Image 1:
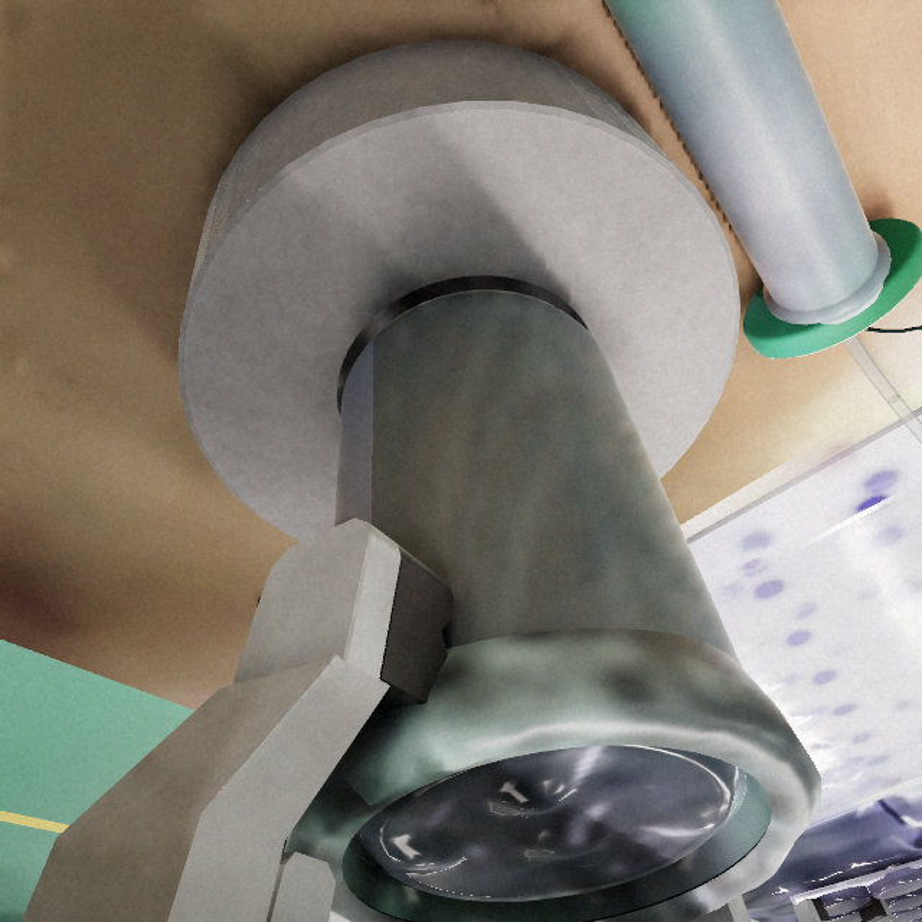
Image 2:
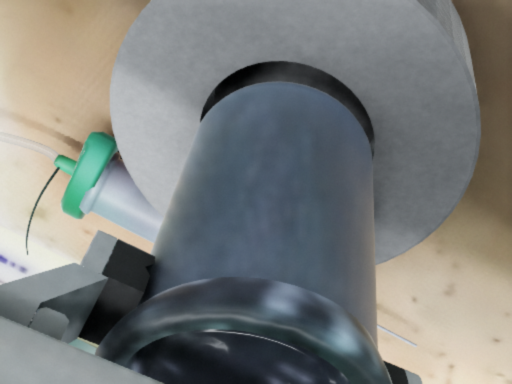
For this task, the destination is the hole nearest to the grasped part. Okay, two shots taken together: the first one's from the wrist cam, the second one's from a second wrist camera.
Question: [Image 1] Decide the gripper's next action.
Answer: Tilt the grasped part's tail end 3° right and 3° farther from the camera, pivoting on its leading end. Move the grasped part 0.9 mm left and 1.3 mm farther from the camera. Then guide it straight in.
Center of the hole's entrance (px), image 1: [470, 394]
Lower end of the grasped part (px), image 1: [476, 405]
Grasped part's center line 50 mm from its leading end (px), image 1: [507, 576]
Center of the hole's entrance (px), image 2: [284, 143]
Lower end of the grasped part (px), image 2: [282, 156]
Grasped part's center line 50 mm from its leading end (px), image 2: [264, 261]
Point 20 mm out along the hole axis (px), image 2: [274, 176]
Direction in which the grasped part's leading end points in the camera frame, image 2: [0.13, -0.62, 0.77]
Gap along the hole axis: 6.0 mm
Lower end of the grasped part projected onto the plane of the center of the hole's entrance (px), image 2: [285, 146]
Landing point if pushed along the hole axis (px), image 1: [472, 389]
